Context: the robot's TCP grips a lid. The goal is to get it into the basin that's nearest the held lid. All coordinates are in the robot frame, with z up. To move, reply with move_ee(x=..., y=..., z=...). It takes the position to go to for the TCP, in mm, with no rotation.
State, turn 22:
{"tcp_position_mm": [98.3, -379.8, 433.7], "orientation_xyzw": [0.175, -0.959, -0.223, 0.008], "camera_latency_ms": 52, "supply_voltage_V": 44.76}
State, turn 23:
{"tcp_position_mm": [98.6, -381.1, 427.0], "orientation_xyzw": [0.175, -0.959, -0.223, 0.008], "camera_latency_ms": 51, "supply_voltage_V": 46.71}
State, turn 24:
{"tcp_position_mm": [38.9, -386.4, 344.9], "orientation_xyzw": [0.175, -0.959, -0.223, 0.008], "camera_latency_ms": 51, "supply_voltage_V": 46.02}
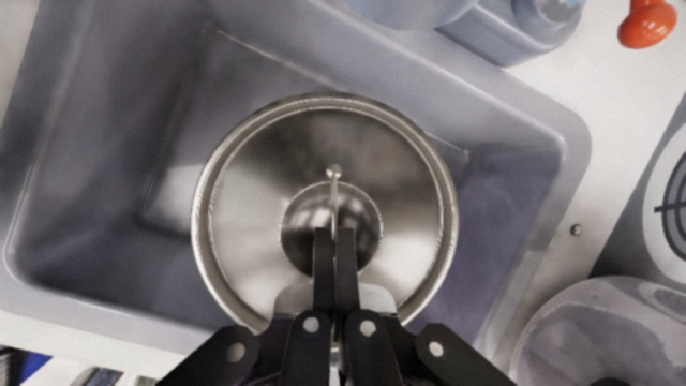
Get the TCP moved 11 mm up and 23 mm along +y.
move_ee(x=38.9, y=-363.4, z=355.9)
